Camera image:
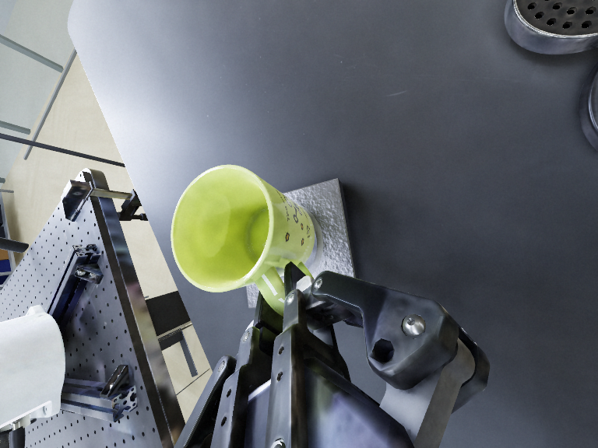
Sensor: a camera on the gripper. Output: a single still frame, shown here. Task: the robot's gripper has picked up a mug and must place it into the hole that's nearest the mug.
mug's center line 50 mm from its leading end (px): [254, 232]
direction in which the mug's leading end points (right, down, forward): [0.35, 0.14, 0.93]
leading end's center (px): [279, 236]
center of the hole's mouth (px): [281, 243]
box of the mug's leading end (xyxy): [247, 200, 315, 275]
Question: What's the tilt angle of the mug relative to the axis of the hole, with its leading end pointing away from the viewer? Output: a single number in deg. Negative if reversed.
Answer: 3
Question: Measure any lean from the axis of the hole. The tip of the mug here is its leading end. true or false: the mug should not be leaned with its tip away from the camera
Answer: true
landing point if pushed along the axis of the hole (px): [282, 236]
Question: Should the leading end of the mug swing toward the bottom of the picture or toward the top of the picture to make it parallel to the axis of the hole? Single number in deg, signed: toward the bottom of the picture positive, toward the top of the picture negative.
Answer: -6
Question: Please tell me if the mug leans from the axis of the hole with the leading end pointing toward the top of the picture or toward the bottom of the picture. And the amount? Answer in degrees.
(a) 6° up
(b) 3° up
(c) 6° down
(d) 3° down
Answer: c
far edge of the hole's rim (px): [251, 245]
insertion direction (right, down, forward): [0.39, 0.03, 0.92]
